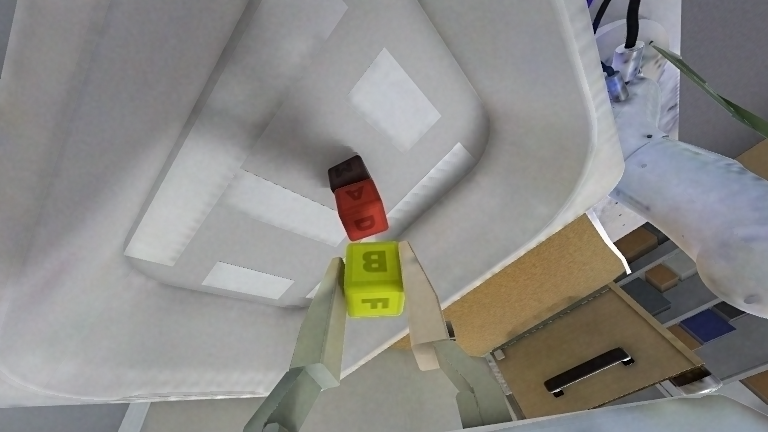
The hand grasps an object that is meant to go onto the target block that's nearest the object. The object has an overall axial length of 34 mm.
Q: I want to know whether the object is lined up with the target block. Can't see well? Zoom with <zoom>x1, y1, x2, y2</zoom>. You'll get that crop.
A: <zoom>280, 170, 430, 320</zoom>
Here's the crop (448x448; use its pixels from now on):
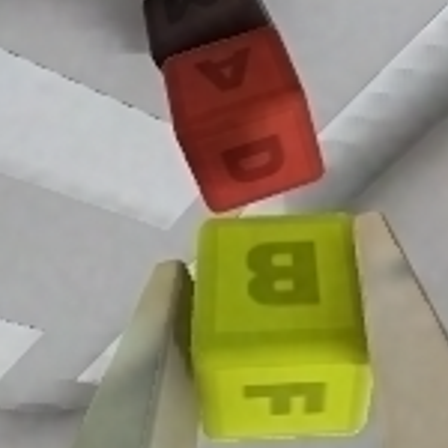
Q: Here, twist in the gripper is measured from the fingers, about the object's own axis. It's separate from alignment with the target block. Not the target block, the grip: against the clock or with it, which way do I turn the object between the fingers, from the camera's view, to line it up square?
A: against
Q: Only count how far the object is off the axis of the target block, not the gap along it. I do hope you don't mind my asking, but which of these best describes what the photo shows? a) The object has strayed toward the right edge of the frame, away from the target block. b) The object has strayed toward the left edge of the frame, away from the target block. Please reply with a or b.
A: b
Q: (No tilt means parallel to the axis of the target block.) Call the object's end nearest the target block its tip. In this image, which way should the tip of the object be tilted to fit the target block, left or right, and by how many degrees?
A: Left, 11 degrees
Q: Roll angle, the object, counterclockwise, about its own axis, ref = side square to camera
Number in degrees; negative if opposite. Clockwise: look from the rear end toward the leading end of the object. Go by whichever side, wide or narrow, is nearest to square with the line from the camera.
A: -2
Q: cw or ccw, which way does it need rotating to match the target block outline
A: ccw
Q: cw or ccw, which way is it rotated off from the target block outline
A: cw
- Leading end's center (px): [279, 260]
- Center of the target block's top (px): [256, 160]
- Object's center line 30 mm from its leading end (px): [284, 381]
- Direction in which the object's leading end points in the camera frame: [-0.07, -0.66, 0.75]
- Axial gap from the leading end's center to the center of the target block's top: 33.3 mm
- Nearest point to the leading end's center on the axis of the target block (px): [286, 257]
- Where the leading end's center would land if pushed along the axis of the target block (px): [250, 162]
